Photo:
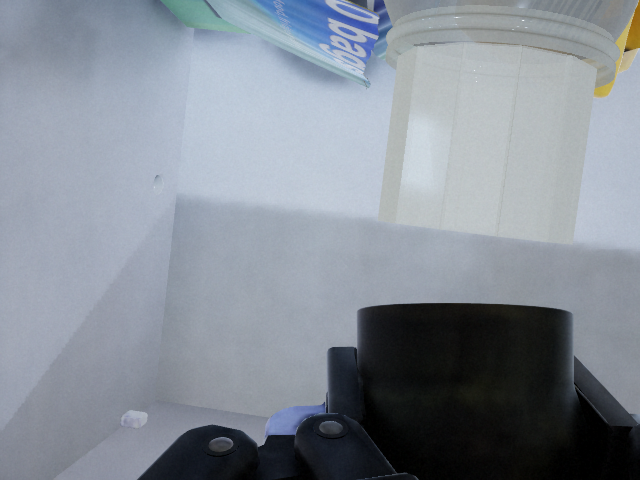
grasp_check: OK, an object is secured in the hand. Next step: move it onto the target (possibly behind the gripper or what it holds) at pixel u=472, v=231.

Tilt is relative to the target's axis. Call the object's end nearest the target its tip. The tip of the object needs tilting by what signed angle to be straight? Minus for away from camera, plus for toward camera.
+12°

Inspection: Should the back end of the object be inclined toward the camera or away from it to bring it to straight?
The back end should be inclined 12° away from the camera.

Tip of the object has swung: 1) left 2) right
1
